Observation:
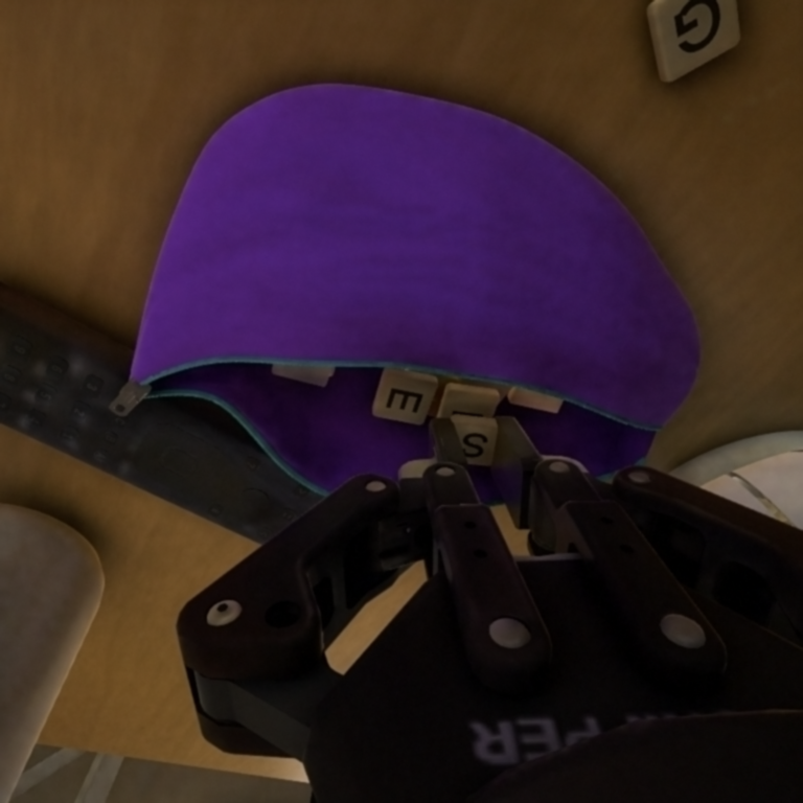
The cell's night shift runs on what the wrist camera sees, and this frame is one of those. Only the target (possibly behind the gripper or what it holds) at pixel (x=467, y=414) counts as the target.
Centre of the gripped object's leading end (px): [471, 436]
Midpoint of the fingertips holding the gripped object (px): [470, 443]
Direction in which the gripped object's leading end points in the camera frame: [-0.04, -0.63, 0.78]
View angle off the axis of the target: 38.4 deg
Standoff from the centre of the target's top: 5 mm
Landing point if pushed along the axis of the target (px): [469, 426]
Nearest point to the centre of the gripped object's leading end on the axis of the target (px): [470, 424]

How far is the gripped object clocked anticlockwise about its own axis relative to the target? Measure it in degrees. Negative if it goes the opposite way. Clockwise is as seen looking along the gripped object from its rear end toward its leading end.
0.2

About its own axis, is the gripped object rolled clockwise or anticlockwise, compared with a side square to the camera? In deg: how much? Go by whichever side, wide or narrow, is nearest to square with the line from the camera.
24.8 deg clockwise

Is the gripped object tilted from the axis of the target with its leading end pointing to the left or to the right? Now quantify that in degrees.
0.9 deg right

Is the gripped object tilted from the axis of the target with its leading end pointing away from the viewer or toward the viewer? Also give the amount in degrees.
3.4 deg toward

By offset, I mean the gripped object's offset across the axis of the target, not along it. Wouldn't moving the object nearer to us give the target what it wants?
Yes

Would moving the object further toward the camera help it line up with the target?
Yes
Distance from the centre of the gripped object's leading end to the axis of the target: 5 mm
